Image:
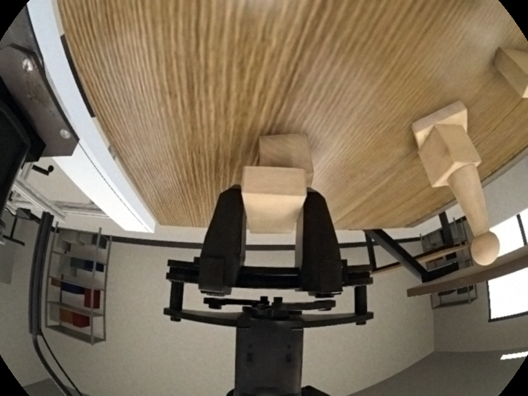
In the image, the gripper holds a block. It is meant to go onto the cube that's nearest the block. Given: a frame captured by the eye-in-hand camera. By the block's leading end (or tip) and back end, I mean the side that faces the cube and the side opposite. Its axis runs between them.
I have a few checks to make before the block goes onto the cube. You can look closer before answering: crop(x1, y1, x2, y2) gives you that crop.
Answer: crop(210, 120, 350, 260)
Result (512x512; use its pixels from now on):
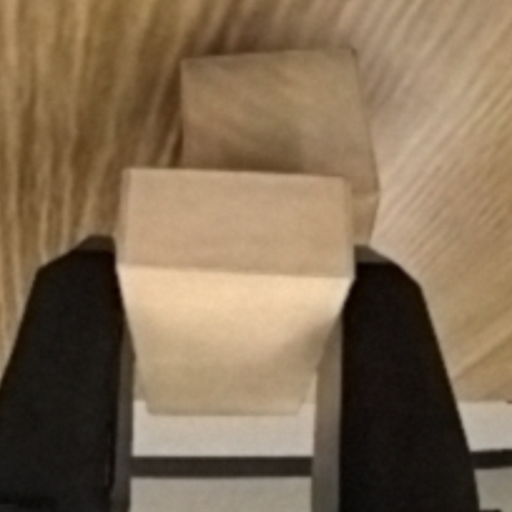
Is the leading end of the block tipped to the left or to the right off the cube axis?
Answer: right
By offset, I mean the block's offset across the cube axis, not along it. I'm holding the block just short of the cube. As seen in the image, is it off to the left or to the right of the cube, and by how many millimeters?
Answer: To the left, 9 mm
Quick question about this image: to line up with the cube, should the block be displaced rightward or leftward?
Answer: It should be displaced rightward.
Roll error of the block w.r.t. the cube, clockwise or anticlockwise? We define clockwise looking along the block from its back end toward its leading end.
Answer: clockwise
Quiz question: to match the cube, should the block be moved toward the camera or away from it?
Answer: Away from it
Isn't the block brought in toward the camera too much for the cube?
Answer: Yes
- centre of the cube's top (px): (283, 249)
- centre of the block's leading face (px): (228, 276)
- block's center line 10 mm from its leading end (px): (227, 335)
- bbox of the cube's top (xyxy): [183, 192, 384, 296]
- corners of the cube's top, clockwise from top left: (183, 206), (384, 192), (361, 284), (199, 296)
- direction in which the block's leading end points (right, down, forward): [0.03, -0.90, 0.43]
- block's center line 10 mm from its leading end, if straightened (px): (232, 335)
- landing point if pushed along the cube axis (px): (226, 249)
